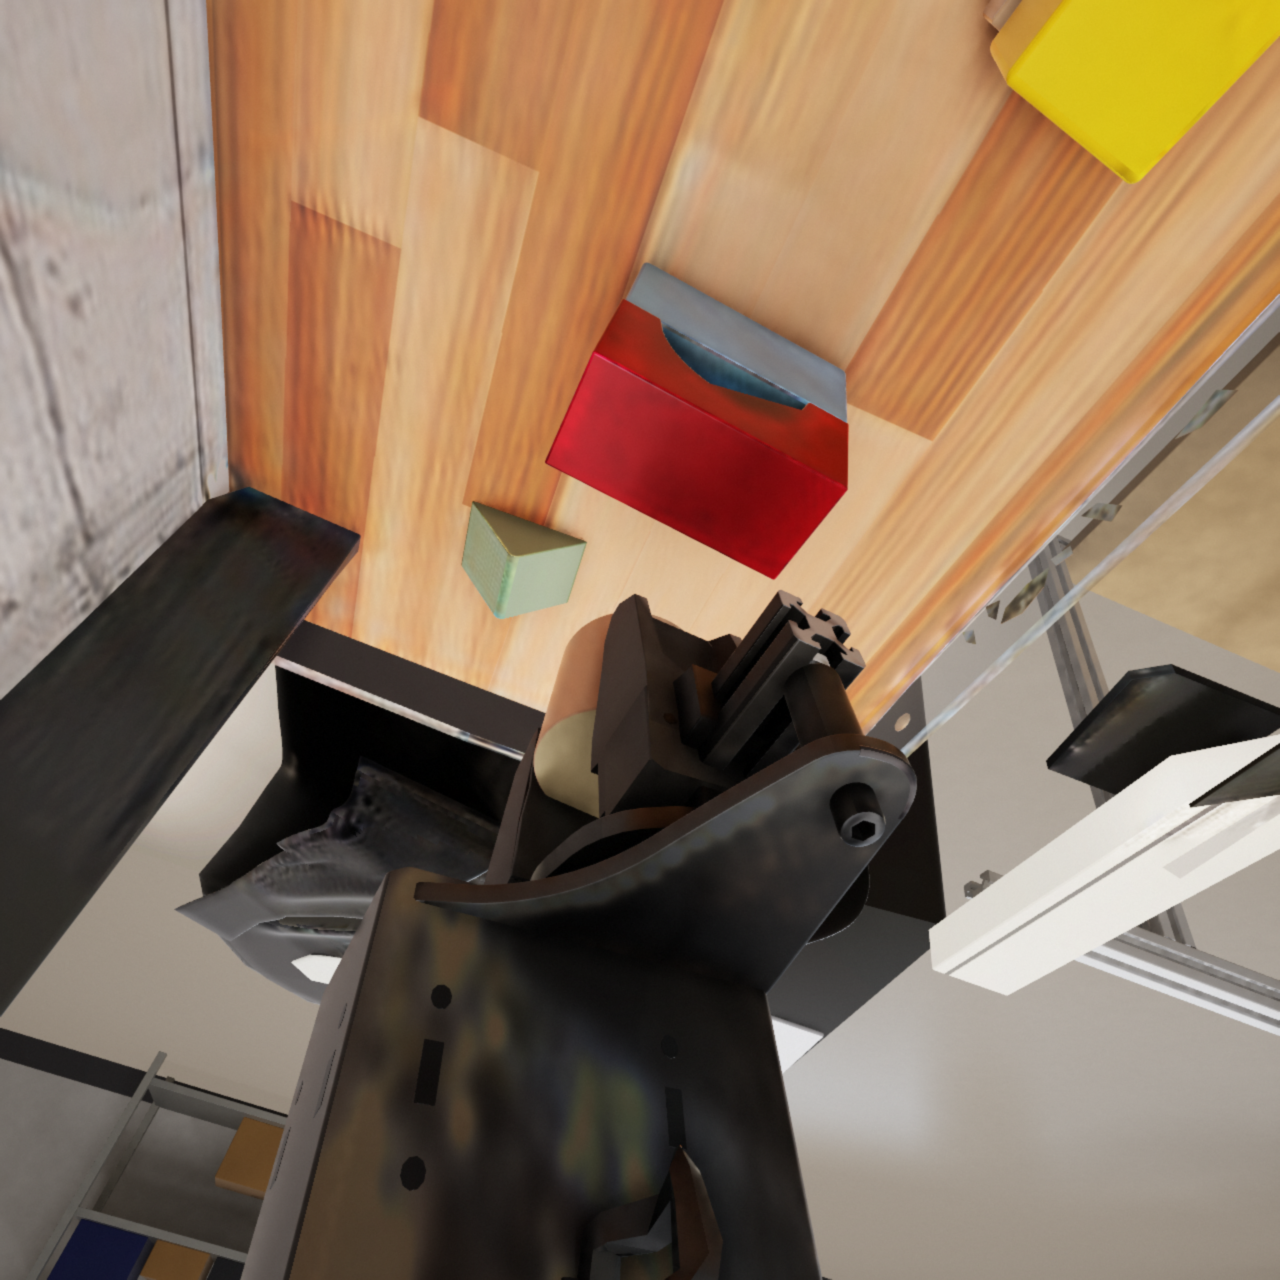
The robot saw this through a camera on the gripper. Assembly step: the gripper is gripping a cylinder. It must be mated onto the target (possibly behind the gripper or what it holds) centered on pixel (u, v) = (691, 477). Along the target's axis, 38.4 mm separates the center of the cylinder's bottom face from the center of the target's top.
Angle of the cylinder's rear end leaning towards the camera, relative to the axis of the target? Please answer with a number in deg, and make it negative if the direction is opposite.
9

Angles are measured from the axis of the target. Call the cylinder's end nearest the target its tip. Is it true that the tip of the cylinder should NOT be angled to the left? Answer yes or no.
yes

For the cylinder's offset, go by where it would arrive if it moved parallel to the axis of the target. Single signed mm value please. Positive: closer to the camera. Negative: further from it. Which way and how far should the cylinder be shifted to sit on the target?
22.6

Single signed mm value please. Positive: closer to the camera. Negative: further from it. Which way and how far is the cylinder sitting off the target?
-22.6

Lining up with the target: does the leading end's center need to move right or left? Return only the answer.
right

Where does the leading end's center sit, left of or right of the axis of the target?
left

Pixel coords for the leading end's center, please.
(634, 671)

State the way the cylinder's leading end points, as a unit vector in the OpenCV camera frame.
[0.10, -0.58, 0.81]

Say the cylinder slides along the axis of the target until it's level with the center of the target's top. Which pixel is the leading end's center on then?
(664, 556)
